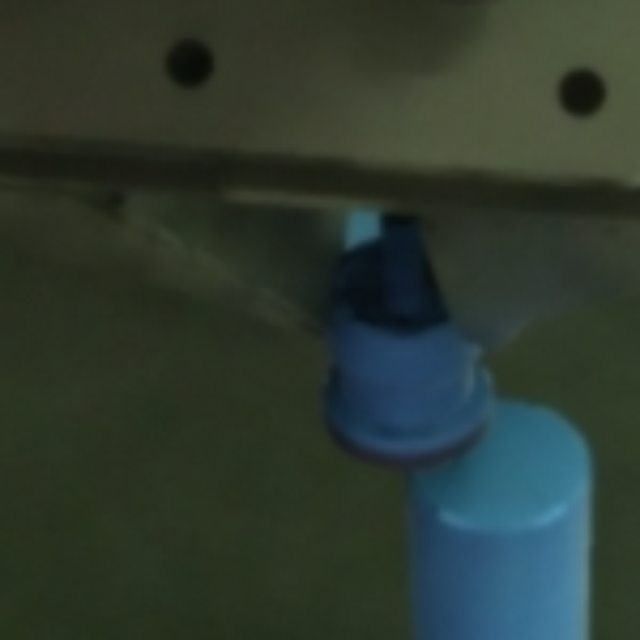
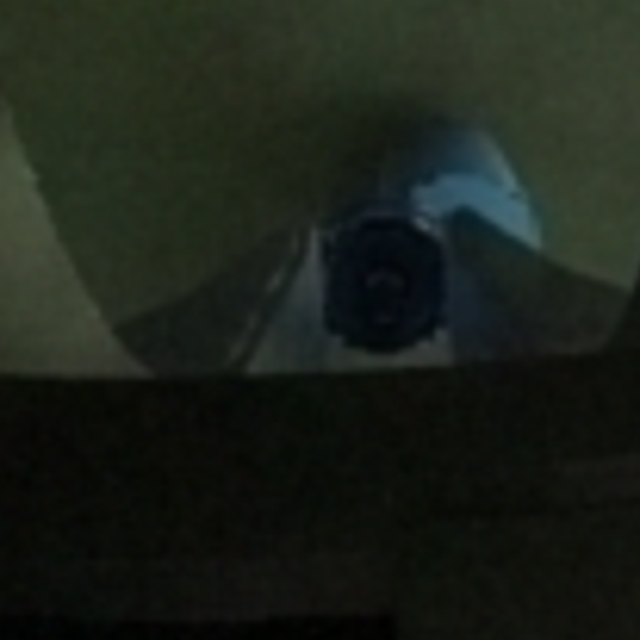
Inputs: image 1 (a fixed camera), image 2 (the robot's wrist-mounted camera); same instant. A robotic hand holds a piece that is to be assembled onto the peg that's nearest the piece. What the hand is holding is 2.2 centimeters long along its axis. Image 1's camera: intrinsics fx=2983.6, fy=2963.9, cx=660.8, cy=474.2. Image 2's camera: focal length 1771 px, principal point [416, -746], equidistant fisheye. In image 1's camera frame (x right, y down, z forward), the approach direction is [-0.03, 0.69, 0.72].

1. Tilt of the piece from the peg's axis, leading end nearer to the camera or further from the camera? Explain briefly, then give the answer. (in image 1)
If it were straight, the piece would be seen about 45° from end-on
It's seen about 47° from end-on
Its tail end leans 47 - 45 = 2° further from the camera, so its leading end points nearer to the camera
Answer: nearer

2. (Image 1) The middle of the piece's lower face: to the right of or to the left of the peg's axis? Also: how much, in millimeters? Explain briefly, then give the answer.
Leading end at [408, 415], peg at [498, 461]
Gap along the axis ≈ 4.7 mm
Pushed straight on, it lands at [410, 453]
Its miss has a component of 88.3 px to the left
Scale that way ≈ 11.61 px/mm
Offset = 88.3 / 11.61 = 7.6 mm
Answer: 7.6 mm left

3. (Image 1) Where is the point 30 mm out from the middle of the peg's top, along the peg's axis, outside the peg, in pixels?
[495, 199]

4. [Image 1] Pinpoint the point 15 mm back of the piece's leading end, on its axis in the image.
[404, 281]

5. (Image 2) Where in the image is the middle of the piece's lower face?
[383, 263]

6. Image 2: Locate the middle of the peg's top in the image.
[461, 249]

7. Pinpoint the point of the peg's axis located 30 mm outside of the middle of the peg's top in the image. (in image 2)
[478, 314]

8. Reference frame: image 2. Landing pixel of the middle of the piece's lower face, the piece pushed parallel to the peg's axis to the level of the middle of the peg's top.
[383, 254]

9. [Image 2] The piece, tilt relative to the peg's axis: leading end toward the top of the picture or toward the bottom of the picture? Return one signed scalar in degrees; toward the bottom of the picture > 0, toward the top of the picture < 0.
3

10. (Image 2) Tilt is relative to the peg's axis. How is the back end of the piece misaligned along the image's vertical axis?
Tilted up
